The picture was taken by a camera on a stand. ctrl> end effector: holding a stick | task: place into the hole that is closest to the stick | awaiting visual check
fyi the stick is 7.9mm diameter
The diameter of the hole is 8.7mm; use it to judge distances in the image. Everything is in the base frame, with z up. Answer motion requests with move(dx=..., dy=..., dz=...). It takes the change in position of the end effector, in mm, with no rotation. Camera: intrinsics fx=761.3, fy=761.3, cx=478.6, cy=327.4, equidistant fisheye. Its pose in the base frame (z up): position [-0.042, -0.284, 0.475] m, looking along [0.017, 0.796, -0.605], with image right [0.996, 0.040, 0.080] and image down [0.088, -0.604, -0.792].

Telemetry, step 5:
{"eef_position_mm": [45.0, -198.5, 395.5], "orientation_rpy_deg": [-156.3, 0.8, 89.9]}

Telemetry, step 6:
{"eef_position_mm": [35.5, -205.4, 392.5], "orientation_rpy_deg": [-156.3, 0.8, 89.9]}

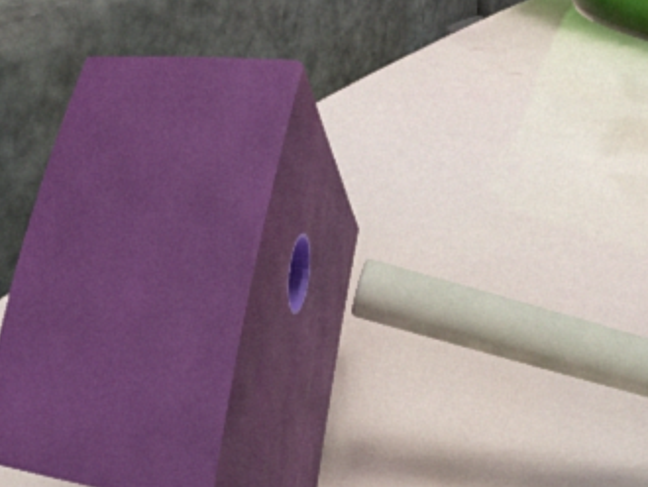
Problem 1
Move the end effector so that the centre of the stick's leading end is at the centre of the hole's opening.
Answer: move(dx=-5.5, dy=-8.7, dz=7.2)
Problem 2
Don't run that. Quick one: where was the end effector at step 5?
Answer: [45.0, -198.5, 395.5]
